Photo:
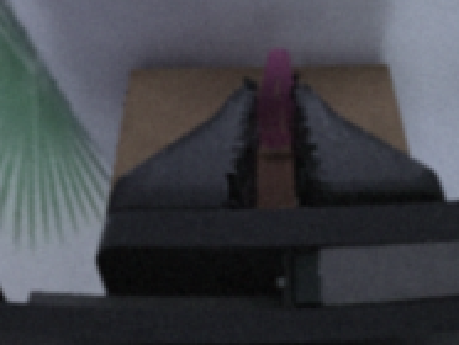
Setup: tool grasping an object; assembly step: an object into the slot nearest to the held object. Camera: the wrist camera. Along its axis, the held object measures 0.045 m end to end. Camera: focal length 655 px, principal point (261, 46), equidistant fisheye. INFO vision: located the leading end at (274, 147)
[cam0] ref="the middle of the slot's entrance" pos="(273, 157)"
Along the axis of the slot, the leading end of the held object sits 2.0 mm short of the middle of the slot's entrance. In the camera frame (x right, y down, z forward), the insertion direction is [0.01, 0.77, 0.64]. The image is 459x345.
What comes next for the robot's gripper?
Tilt the object's tail end 10° away from the camera, pivoting on its leading end. Shift the object 2.2 mm towards the camera. Then slide it straight in.
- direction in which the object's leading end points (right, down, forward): [-0.01, 0.64, 0.77]
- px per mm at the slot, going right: 3.3
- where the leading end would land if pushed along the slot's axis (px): (274, 151)
